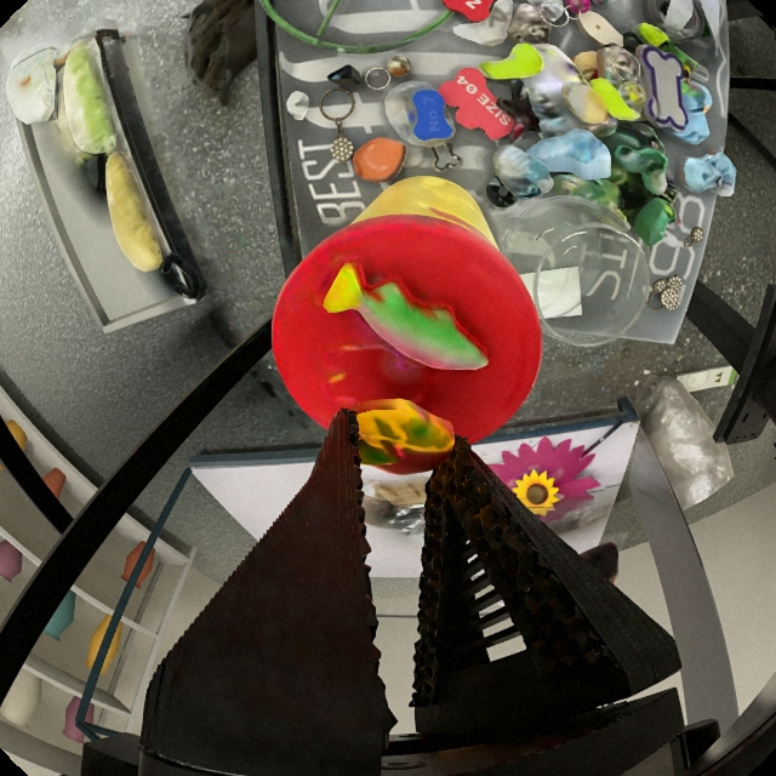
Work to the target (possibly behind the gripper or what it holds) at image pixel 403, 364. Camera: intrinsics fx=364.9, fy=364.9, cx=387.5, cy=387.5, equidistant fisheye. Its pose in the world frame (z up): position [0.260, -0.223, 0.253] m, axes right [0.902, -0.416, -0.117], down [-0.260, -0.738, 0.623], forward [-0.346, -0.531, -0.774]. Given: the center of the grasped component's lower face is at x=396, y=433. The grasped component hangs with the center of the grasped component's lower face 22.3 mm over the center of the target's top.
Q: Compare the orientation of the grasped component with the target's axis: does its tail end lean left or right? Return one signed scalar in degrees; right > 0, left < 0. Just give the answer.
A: 4
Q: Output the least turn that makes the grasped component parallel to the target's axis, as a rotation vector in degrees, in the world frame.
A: [-2, -4, 0]
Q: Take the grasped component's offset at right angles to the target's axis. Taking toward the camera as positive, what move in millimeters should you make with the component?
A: 7.6 mm
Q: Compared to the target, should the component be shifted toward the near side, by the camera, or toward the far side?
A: Toward the near side, 7.6 mm.
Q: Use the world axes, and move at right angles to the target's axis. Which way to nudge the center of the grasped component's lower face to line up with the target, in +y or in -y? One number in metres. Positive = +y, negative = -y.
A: 0.0070
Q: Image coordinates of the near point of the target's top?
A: x=421, y=227
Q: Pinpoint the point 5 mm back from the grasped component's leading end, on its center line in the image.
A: x=395, y=447
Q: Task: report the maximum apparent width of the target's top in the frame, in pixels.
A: 272 px
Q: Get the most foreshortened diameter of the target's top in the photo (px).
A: 228 px
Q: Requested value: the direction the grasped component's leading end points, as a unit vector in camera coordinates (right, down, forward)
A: [0.05, -0.63, 0.78]
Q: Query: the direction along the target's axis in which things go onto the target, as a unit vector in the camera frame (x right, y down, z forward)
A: [0.12, -0.62, 0.77]
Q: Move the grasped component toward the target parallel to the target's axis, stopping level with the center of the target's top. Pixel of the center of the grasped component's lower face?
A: x=403, y=384
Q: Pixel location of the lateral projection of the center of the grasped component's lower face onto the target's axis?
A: x=396, y=413
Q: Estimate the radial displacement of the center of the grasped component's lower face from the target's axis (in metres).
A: 0.0076 m
